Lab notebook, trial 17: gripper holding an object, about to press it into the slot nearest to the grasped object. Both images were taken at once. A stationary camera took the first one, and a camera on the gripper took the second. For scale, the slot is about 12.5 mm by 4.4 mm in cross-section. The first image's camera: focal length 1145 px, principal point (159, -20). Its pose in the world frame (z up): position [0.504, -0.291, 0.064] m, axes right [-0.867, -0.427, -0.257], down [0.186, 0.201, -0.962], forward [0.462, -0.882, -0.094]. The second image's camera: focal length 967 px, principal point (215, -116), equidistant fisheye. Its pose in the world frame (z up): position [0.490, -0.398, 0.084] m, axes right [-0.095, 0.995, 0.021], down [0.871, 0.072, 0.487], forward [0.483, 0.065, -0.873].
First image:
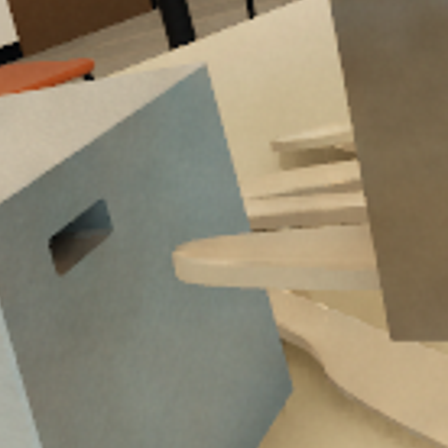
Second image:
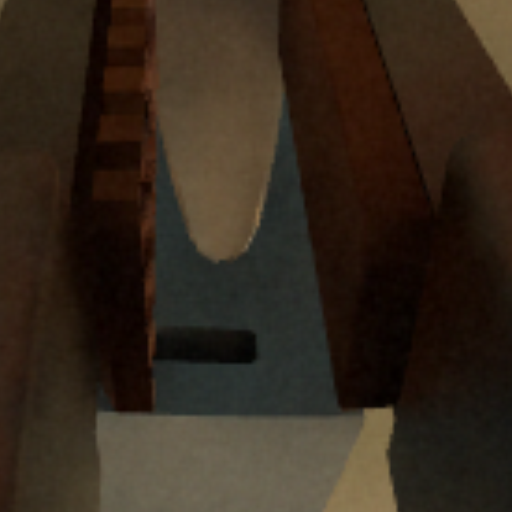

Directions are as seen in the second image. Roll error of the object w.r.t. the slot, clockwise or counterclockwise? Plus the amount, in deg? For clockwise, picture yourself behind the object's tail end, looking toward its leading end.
1° counterclockwise

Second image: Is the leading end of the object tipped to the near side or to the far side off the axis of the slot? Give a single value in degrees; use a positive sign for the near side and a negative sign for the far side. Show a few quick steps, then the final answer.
If it were straight, the object would be seen about 40° from end-on
It's seen about 44° from end-on
Its tail end leans 44 - 40 = 4° to the far side, so its leading end points to the near side
Answer: 4

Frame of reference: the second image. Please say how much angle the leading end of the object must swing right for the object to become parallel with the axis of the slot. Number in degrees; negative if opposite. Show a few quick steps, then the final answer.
Leading end at (222, 253)
20 mm back along its center line: (218, 84)
If it were straight, that would be at (247, 99)
The difference has a component of 31.2 px left
At about 12.17 px/mm, that's 31.2 / 12.17 = 2.6 mm
Its tail end leans asin(2.6 / 20) = 7° that way, so its leading end points right
Answer: -7

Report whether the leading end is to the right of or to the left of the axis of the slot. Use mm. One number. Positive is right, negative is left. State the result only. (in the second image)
1.3

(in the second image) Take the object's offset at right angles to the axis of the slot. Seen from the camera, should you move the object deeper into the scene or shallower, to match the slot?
Shallower

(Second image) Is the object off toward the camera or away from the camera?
away from the camera
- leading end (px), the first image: (175, 261)
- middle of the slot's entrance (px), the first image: (82, 236)
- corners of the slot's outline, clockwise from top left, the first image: (47, 240), (104, 195), (114, 231), (58, 279)
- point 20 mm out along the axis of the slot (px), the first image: (250, 219)
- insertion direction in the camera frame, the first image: [-0.87, 0.19, 0.46]
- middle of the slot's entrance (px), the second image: (195, 344)
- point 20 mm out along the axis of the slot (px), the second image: (214, 218)
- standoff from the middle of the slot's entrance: 11.4 mm
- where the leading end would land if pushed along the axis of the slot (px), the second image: (211, 321)
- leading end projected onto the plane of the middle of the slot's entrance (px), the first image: (82, 269)
